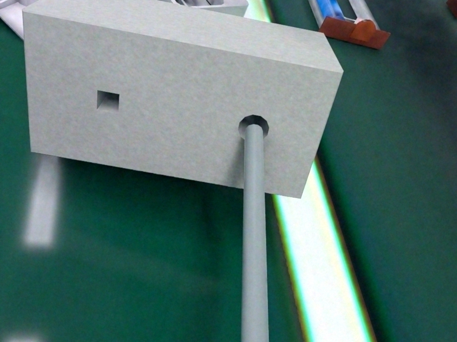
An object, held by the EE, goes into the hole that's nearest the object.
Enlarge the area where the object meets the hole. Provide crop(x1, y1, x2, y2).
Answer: crop(210, 100, 310, 200)
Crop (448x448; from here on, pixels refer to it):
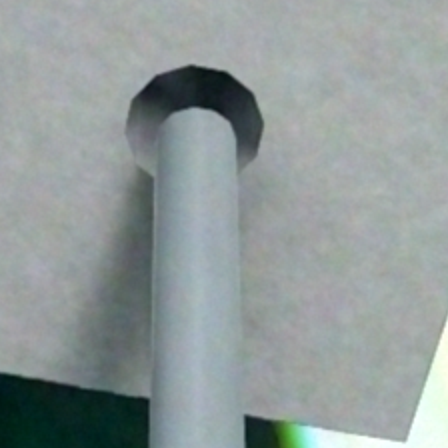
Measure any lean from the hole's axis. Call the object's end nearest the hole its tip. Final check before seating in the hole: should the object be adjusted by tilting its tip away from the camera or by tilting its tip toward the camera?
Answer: It should be adjusted by tilting its tip 11° away from the camera.
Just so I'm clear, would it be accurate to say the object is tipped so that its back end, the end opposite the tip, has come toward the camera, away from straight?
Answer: No
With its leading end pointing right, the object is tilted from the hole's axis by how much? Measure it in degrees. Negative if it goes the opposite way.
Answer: 1
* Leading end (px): (195, 140)
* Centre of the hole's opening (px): (194, 128)
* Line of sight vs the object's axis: 38 degrees
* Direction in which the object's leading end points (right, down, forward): [0.04, -0.69, 0.73]
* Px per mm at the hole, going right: 11.4
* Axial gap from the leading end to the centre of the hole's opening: 2 mm
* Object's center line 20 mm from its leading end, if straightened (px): (197, 255)
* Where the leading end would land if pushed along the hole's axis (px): (195, 129)
